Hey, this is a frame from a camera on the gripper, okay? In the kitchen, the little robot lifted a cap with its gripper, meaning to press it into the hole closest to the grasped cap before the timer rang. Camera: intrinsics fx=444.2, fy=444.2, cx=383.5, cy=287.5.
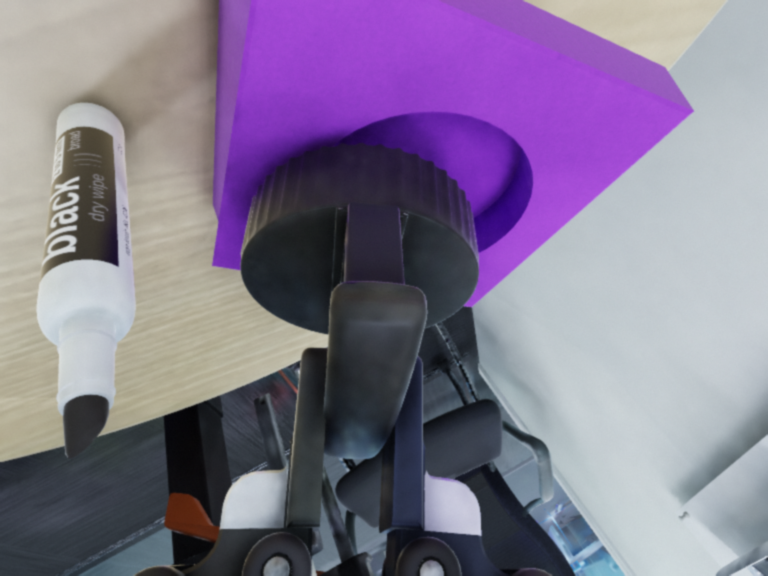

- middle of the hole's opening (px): [417, 208]
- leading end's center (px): [362, 231]
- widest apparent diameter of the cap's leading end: 222 px
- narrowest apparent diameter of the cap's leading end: 147 px
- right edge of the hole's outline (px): [530, 197]
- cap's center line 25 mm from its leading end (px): [360, 298]
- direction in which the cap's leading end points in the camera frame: [0.00, -0.84, 0.55]
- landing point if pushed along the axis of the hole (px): [362, 218]

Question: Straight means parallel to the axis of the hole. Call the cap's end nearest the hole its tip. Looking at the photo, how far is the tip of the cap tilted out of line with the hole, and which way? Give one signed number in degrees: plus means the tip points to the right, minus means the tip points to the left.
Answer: 3°

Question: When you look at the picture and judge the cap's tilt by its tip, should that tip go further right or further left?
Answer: The tip should go further left.

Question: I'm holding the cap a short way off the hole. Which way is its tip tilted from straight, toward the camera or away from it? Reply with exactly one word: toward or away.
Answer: away

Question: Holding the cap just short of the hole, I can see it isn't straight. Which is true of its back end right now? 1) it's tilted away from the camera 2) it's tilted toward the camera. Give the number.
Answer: 2

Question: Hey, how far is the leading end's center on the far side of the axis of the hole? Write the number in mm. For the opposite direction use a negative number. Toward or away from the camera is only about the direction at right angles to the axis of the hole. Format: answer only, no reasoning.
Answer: 2.4
